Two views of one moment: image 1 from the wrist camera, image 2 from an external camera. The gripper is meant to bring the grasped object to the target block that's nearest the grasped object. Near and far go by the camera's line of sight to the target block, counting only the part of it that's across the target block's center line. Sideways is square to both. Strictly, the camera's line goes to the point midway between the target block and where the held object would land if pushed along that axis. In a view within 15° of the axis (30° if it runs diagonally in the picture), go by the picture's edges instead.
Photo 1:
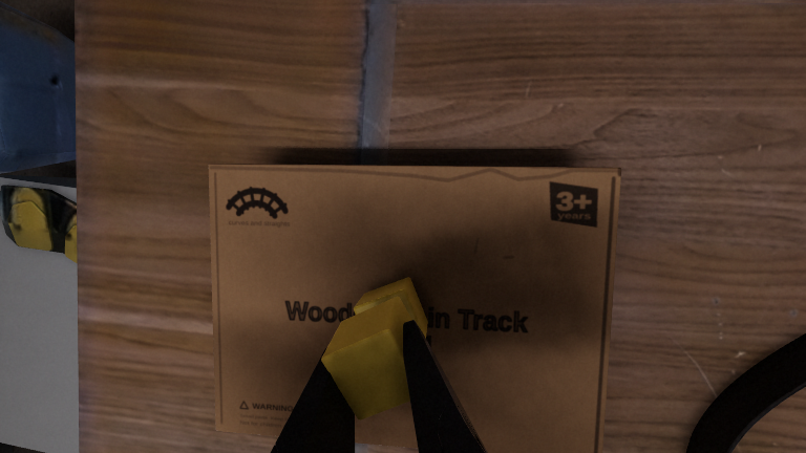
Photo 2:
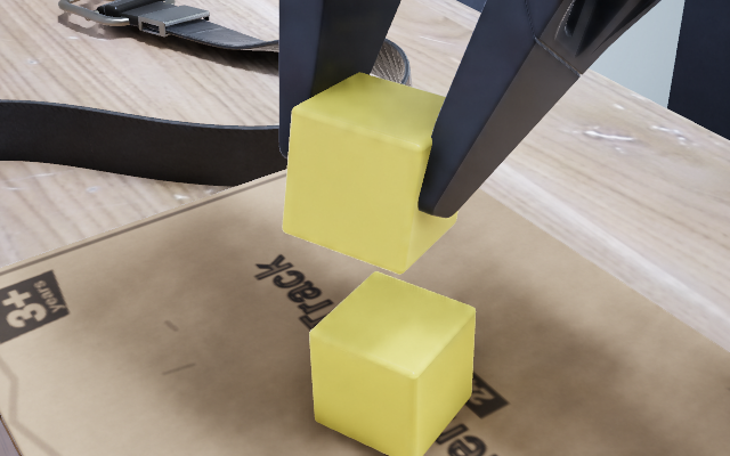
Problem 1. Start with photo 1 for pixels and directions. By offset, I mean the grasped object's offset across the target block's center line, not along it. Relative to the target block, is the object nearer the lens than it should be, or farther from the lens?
Nearer
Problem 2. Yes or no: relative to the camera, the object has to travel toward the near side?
No
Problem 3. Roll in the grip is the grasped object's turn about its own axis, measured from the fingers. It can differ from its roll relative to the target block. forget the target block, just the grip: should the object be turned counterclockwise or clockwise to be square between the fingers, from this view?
clockwise
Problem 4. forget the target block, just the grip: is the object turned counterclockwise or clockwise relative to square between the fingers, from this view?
counterclockwise
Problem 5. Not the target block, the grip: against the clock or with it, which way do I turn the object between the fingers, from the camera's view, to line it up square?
with
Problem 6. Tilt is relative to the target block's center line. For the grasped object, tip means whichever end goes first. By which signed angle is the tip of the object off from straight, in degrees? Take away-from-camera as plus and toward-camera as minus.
-8.6°
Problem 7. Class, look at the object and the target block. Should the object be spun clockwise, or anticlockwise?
clockwise
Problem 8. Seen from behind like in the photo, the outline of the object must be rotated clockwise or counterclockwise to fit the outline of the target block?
clockwise
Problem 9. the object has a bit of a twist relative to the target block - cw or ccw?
ccw
